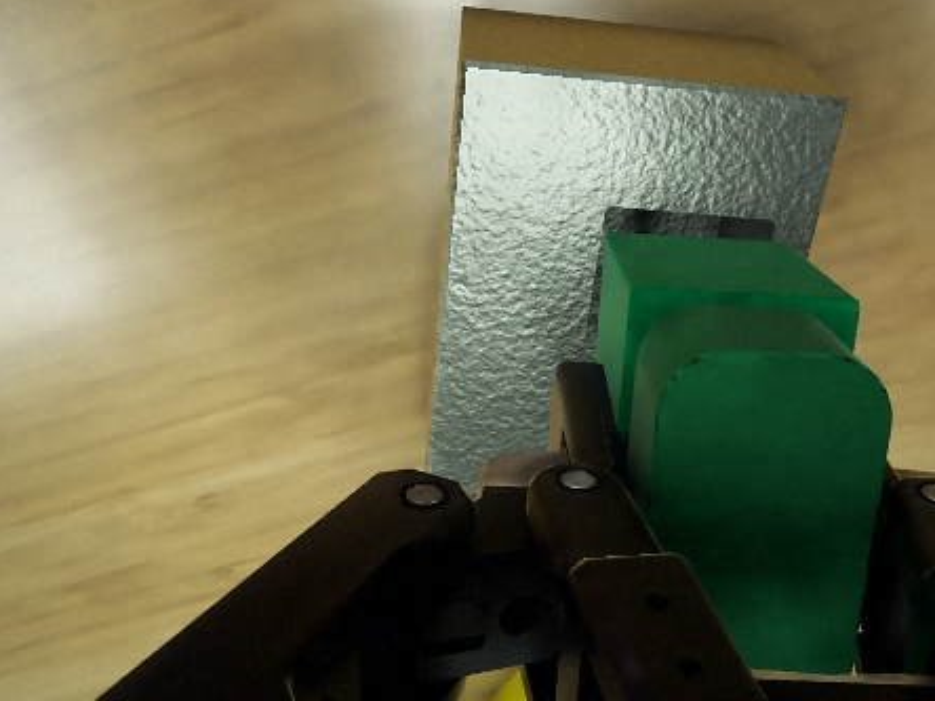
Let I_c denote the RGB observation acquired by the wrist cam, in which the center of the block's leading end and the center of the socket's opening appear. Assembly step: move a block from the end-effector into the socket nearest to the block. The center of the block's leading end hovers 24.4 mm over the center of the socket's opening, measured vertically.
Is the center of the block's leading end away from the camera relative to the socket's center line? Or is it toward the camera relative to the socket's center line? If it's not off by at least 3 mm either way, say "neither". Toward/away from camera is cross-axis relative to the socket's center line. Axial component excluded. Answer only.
Toward
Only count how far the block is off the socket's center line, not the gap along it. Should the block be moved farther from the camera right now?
Yes
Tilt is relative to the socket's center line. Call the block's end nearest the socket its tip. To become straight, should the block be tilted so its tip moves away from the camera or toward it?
It should be tilted so its tip moves toward the camera.
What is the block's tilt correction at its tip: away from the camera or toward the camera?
The tip needs 12° toward the camera.
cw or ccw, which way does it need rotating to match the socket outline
cw
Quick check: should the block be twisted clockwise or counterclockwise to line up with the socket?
clockwise
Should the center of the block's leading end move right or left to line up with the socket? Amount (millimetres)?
0.0 mm
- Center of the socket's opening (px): (662, 362)
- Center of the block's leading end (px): (679, 411)
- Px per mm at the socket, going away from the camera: 4.3
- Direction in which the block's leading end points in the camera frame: [-0.02, -0.26, 0.97]
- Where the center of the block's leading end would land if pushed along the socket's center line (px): (655, 344)
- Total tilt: 12°
